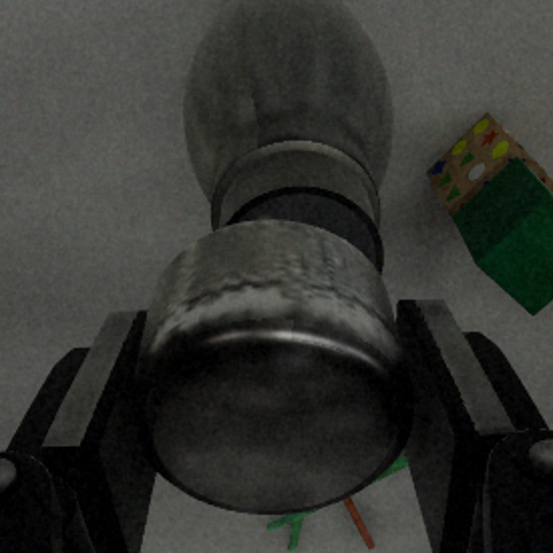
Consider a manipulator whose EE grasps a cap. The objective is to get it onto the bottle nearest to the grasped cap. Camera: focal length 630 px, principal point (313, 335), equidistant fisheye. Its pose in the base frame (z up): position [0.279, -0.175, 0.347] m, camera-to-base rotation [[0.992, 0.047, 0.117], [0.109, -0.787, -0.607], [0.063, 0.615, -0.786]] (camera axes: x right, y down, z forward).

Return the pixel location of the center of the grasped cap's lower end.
(270, 320)

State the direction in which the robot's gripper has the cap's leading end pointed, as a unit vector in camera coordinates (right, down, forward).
[-0.07, -0.63, 0.77]

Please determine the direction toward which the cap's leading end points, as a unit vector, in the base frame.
[0.00, 0.02, -1.00]

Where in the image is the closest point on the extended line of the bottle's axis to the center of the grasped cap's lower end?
(304, 322)

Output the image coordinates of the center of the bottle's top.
(299, 263)

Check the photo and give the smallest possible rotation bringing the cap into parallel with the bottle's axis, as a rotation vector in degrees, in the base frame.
[-1, 0, 0]

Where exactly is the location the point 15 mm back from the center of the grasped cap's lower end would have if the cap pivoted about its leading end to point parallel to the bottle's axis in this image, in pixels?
(271, 382)

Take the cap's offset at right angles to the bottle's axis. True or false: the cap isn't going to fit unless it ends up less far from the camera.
False

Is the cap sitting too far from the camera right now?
No

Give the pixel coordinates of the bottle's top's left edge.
(213, 268)

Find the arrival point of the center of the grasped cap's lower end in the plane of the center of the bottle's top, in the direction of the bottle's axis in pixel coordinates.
(269, 261)

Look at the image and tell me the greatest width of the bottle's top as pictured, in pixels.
169

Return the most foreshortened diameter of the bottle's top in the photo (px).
143

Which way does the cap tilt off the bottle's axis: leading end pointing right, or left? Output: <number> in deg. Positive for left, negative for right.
+0.1
